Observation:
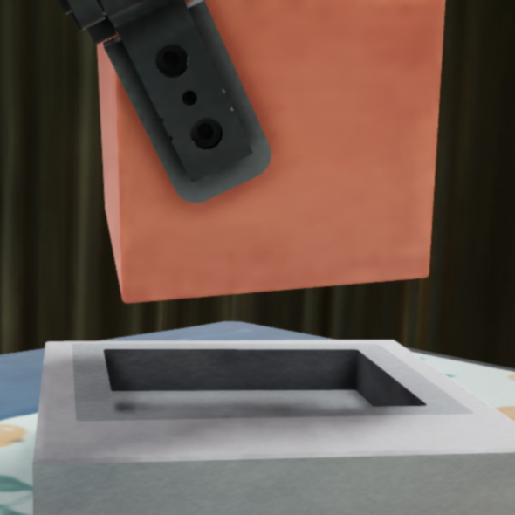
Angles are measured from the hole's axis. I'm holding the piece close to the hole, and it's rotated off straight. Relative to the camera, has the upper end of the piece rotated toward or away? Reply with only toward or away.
toward
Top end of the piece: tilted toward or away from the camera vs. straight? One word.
toward
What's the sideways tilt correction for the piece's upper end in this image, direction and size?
Right, 3°
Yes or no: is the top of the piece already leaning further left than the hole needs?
yes
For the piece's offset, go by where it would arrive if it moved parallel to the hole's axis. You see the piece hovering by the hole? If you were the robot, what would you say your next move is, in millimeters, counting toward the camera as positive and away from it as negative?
-3.7 mm
